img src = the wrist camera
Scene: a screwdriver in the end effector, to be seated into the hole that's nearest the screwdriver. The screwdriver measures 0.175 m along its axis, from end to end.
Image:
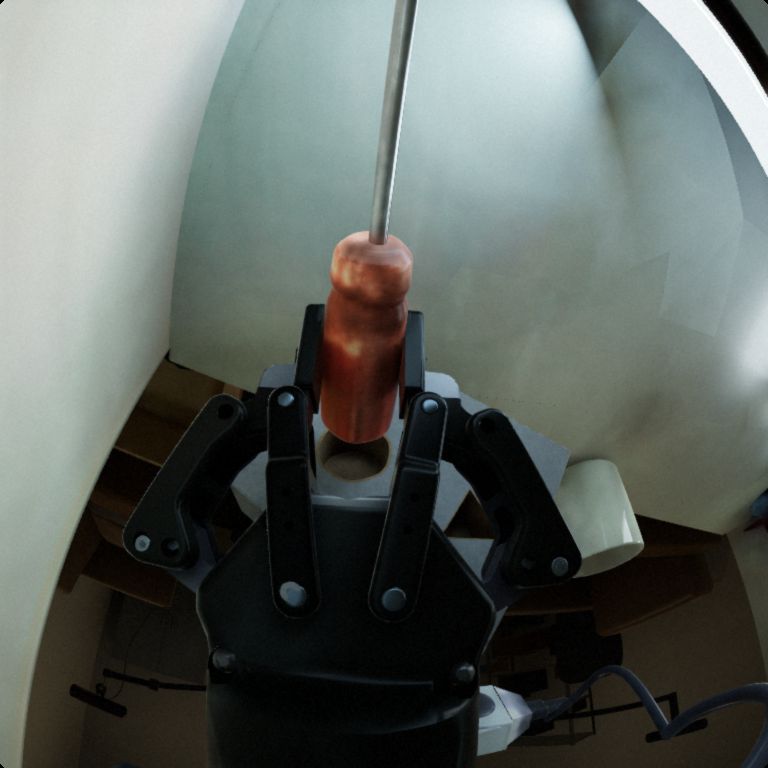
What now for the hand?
It's lined up and straight, so guide it straight in.
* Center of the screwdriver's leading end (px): [356, 419]
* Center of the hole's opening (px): [354, 450]
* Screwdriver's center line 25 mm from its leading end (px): [360, 381]
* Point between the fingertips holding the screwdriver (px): [364, 320]
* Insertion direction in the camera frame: [-0.10, 0.72, 0.69]
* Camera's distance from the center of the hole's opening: 19.2 cm
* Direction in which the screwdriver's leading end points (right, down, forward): [-0.11, 0.70, 0.70]
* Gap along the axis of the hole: 24 mm
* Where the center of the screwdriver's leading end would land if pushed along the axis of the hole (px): [354, 449]
